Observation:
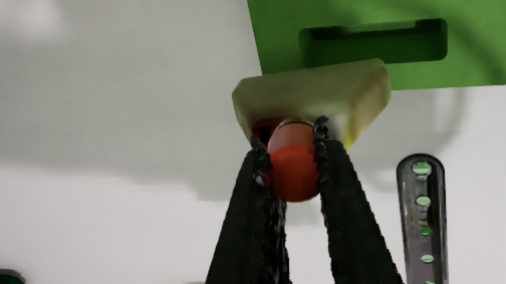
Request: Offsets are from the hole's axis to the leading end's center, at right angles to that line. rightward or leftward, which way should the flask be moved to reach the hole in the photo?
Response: rightward
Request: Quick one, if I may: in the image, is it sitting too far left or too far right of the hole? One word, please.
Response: left
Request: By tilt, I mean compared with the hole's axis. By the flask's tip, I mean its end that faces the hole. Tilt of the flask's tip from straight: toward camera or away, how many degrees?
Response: Away, 13°
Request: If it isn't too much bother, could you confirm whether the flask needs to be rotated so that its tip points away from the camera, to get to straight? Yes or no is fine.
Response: No
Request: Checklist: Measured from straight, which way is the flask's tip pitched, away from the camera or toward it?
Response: The tip is pitched 13° away from the camera.
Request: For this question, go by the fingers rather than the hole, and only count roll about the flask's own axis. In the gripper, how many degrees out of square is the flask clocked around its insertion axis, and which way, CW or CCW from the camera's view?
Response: 2° CCW
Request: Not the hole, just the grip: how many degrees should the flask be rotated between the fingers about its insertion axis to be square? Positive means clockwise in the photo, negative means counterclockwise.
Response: 2°
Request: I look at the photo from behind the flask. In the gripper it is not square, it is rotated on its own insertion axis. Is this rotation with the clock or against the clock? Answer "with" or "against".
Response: against
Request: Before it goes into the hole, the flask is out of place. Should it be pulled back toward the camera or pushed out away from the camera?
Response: Pulled back
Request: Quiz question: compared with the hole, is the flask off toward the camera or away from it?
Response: Away from it
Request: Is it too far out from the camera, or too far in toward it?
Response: Too far out from the camera, 6.6 mm.
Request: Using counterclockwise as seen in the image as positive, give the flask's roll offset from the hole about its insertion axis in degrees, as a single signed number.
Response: 4
